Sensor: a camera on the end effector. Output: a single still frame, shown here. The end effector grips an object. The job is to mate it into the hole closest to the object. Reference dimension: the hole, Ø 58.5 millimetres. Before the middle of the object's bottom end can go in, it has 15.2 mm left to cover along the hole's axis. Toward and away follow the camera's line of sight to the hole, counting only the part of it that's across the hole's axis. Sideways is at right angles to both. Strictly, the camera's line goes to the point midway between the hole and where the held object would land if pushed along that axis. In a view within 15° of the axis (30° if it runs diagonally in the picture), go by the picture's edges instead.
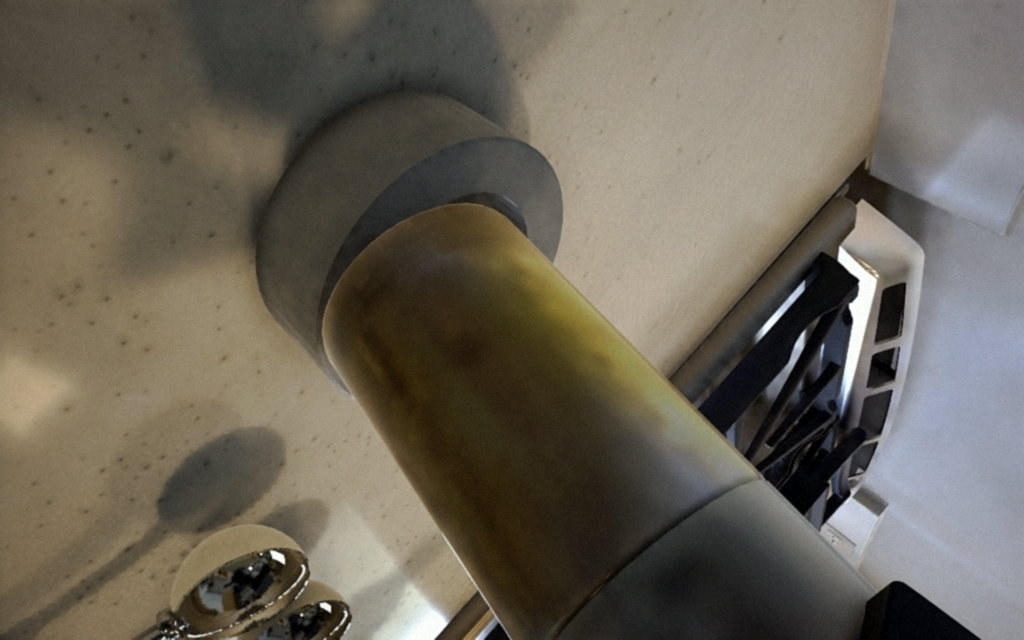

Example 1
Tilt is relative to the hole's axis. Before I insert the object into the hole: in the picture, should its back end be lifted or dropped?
Lifted

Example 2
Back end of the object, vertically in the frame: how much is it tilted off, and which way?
8°, down

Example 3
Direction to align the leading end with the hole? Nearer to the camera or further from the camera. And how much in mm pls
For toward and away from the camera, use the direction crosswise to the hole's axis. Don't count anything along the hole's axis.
25.8 mm further

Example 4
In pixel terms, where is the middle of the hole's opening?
(454, 282)

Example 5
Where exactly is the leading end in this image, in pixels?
(425, 295)

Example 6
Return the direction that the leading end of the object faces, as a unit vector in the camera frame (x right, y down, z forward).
[-0.56, -0.64, 0.53]

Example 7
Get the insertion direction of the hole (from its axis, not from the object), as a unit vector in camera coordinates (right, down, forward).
[-0.66, -0.54, 0.53]

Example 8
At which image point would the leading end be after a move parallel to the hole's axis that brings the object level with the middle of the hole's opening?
(391, 266)

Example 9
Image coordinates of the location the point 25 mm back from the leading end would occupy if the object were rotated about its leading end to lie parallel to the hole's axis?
(488, 350)
